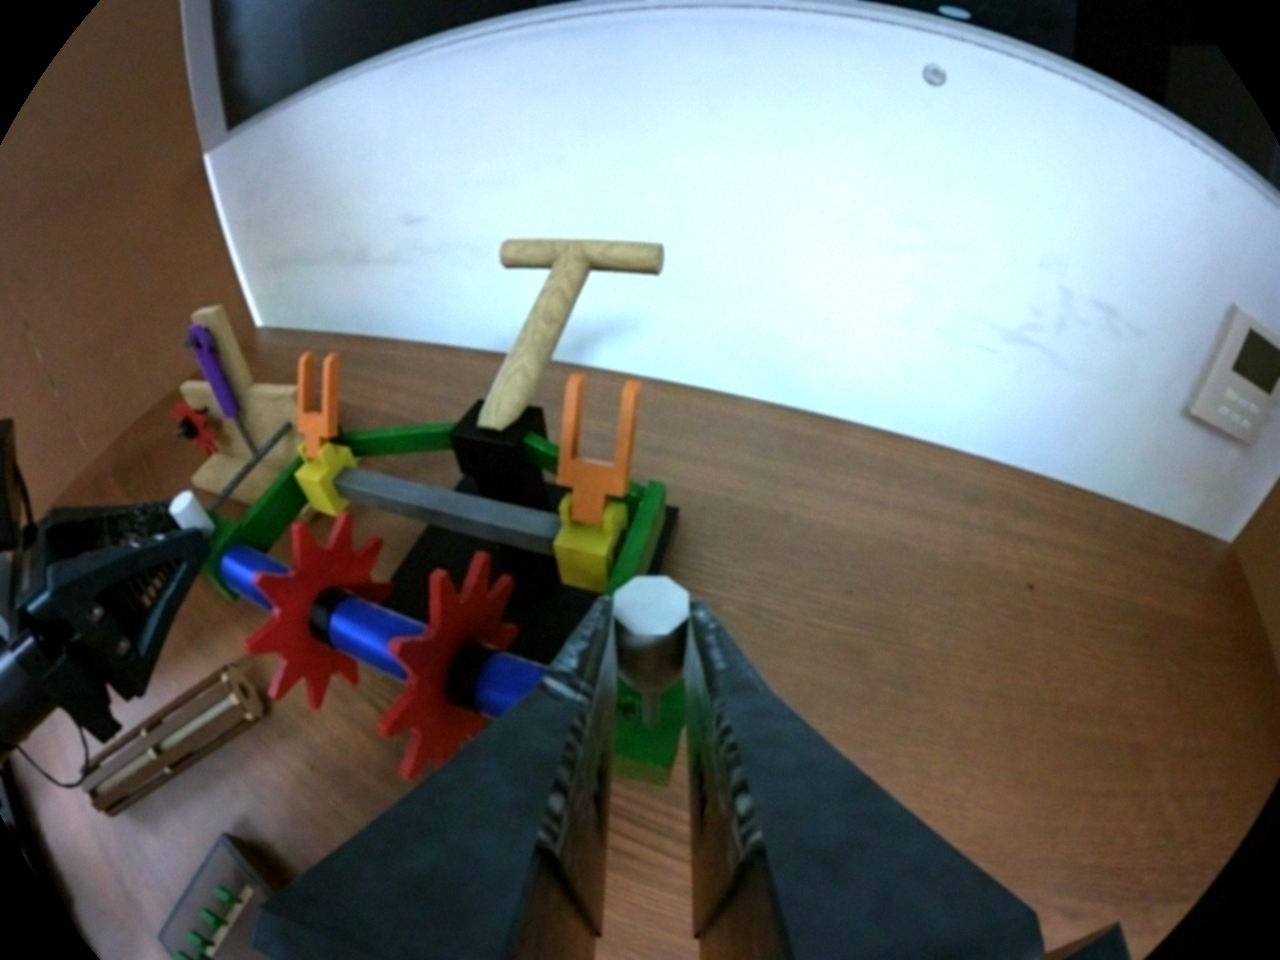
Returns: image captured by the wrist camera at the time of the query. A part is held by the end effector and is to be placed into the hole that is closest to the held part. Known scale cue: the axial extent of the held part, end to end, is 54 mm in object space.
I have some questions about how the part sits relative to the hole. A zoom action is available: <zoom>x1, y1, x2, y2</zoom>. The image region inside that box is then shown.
<zoom>590, 670, 720, 800</zoom>
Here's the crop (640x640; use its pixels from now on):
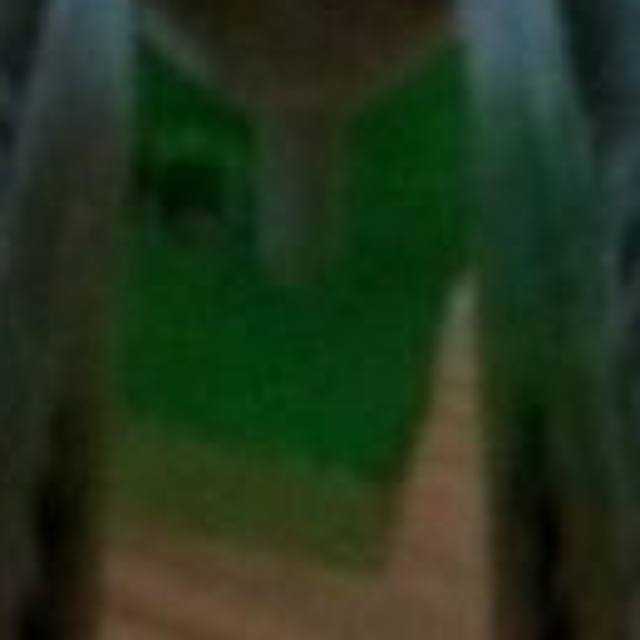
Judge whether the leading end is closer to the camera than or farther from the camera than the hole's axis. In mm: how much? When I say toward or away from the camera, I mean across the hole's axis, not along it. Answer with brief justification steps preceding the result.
Leading end at (297, 273), hole at (189, 194)
Gap along the axis ≈ 3.5 mm
Pushed straight in, it lands at (297, 292)
Its miss has a component of 103.5 px closer to the camera
Scale that way ≈ 16.09 px/mm
Offset = 103.5 / 16.09 = 6.4 mm
Answer: Closer, 6.4 mm
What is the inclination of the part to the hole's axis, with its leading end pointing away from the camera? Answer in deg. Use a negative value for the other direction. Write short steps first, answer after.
If it were straight, the part would be seen about 19° from end-on
It's seen about 25° from end-on
Its back end leans 25 - 19 = 6° farther from the camera, so its leading end points closer to the camera
Answer: -6
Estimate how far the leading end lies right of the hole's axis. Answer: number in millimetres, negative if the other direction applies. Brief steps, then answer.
Leading end at (297, 273), hole at (189, 194)
Gap along the axis ≈ 3.5 mm
Pushed straight in, it lands at (297, 292)
Its miss has a component of 102.4 px right
Scale that way ≈ 17.73 px/mm
Offset = 102.4 / 17.73 = 5.8 mm
Answer: +5.8
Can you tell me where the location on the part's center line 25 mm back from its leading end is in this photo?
(299, 54)
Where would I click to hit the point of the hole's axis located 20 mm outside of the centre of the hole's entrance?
(175, 58)
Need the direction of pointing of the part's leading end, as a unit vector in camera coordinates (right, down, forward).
[0.01, 0.80, 0.60]
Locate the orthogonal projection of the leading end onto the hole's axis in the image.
(187, 173)
